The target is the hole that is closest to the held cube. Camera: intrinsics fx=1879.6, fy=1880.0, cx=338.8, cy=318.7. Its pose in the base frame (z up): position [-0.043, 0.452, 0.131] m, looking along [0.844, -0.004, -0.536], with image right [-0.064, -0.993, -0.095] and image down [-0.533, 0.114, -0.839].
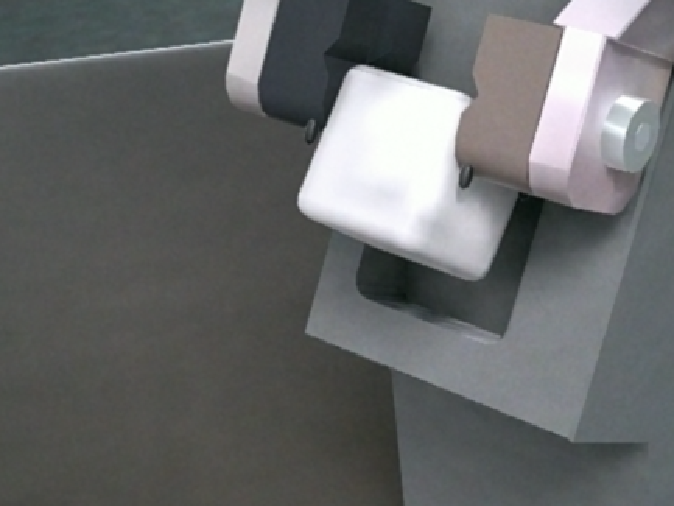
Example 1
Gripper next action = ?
Tilt the held cube's tail end 9.6° toward the bottom of the picture, pivoting on its leading end. Shift the held cube 4.1 mm toward the bottom of the picture and 2.5 mm away from the viewer. Then guide it straight in.

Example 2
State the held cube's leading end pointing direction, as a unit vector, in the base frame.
[0.53, -0.53, -0.66]

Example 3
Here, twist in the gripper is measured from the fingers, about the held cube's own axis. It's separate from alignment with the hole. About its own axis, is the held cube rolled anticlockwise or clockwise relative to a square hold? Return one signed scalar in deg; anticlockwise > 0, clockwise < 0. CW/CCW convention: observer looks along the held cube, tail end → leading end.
-1.4

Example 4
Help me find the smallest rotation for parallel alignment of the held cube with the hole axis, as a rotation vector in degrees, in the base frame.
[-7, -7, 0]

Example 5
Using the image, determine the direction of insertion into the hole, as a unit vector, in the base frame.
[0.61, -0.60, -0.52]

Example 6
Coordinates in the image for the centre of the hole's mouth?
(450, 228)

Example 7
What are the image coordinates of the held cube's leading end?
(457, 195)

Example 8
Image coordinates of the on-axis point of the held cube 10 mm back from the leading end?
(414, 172)

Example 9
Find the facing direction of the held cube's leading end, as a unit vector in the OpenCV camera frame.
[0.55, 0.21, 0.81]

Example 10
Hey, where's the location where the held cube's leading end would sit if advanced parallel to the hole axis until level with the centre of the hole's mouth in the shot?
(472, 197)

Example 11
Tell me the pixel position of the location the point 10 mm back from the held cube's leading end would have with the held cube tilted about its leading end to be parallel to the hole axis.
(409, 186)
